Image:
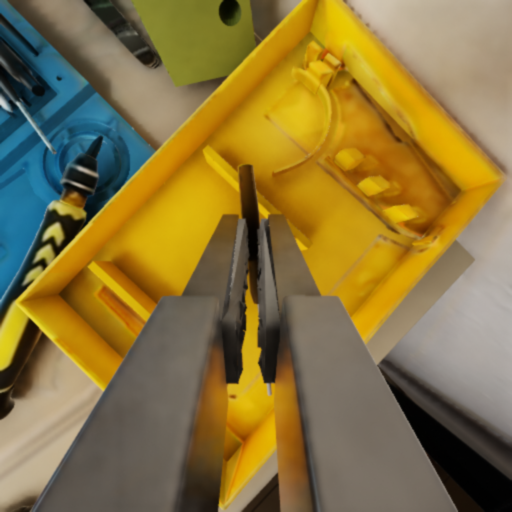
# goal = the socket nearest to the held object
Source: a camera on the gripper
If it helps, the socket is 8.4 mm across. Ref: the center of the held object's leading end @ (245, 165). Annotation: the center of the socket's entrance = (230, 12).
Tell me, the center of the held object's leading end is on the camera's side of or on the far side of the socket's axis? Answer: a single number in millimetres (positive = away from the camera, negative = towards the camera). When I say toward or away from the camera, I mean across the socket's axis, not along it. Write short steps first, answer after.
Leading end at (245, 165), socket at (230, 12)
Gap along the axis ≈ 66.8 mm
Pushed straight in, it lands at (228, 2)
Its miss has a component of 10.2 px towards the camera
Scale that way ≈ 3.44 px/mm
Offset = 10.2 / 3.44 = 3.0 mm
Final answer: -3.0
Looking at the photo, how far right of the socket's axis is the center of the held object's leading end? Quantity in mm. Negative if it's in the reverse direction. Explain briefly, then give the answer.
Leading end at (245, 165), socket at (230, 12)
Gap along the axis ≈ 66.8 mm
Pushed straight in, it lands at (228, 2)
Its miss has a component of 0.6 px left
Scale that way ≈ 2.74 px/mm
Offset = 0.6 / 2.74 = 0.2 mm
Final answer: -0.2
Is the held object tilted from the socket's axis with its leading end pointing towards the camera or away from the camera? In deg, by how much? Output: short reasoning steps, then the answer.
If it were straight, the held object would be seen about 55° from end-on
It's seen about 80° from end-on
Its tail end leans 80 - 55 = 25° away from the camera, so its leading end points towards the camera
Final answer: towards, 25°
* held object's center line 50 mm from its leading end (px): (262, 323)
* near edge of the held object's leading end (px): (244, 163)
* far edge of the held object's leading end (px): (245, 166)
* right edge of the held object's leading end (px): (253, 164)
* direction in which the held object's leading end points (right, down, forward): [-0.10, -0.98, -0.19]
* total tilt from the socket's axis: 25°
